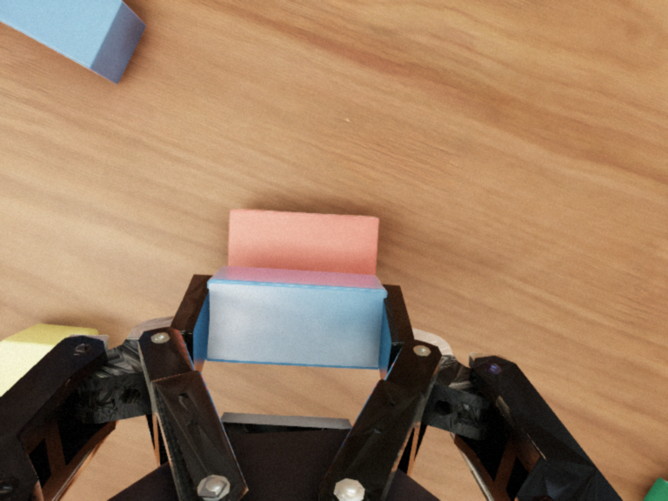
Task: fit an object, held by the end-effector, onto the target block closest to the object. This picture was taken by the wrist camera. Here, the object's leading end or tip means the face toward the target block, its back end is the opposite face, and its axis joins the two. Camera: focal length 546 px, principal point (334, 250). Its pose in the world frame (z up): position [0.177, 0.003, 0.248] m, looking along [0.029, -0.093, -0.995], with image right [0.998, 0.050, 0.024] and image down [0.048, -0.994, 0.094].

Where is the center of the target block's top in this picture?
(302, 249)
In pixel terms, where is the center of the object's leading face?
(297, 305)
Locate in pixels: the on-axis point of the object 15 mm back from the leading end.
(296, 315)
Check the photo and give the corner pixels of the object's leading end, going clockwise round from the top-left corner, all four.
(220, 264), (377, 274), (372, 345), (217, 337)
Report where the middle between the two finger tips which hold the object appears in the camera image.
(298, 295)
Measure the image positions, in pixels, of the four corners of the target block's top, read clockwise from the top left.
(228, 209), (379, 216), (374, 289), (226, 282)
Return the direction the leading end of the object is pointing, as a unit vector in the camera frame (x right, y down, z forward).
[-0.05, -0.12, 0.99]
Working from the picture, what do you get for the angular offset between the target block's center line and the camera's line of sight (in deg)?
6°
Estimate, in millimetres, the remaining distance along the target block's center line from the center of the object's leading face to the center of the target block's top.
Can't tell exactly from nearly end-on: about 0 to 20 mm. A side view would settle it.
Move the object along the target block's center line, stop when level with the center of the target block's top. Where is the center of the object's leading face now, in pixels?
(298, 300)
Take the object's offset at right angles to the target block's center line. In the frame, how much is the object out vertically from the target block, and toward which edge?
20.7 mm, toward the bottom edge
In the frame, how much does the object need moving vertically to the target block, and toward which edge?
20.7 mm, toward the top edge
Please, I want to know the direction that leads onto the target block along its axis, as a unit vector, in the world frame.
[0.00, 0.00, -1.00]
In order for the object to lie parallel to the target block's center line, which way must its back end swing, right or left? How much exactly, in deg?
left, 1°
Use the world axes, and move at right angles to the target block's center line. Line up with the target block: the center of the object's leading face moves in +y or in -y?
+y
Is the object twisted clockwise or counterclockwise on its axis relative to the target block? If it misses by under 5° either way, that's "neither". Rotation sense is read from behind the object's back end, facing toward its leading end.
neither
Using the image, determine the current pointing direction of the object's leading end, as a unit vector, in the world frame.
[-0.02, 0.03, -1.00]
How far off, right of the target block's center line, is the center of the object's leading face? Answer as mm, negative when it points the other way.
-1.6
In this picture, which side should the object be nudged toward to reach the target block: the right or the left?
It should be nudged toward the right.
